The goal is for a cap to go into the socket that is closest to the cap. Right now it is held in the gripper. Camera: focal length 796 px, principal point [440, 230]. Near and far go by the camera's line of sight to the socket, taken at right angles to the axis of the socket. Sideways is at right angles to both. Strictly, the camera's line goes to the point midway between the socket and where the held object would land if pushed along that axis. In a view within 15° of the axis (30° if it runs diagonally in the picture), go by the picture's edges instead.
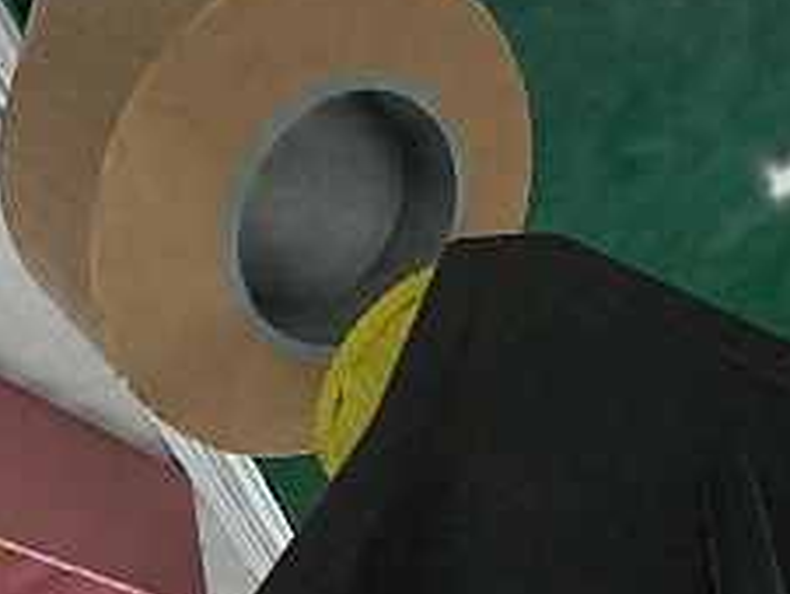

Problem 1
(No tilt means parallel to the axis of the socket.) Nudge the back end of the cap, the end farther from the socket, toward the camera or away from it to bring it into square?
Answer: Away from it
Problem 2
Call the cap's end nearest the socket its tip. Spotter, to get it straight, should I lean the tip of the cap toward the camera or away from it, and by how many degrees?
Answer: Toward the camera, 3.6°
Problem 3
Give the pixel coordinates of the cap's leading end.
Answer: [442, 382]
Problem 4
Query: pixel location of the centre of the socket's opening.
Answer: [358, 222]
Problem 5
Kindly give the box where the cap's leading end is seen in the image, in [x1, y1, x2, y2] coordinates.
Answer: [313, 253, 549, 502]
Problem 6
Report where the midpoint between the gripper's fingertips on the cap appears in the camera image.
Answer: [531, 352]
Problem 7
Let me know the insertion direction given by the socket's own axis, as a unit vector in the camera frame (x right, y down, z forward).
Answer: [-0.66, -0.30, 0.69]
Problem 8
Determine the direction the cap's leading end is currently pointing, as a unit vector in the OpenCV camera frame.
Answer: [-0.56, -0.37, 0.74]
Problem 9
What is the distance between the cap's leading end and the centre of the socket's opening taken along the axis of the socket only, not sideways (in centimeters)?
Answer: 2.1 cm
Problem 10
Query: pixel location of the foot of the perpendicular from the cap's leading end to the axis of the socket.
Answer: [471, 277]
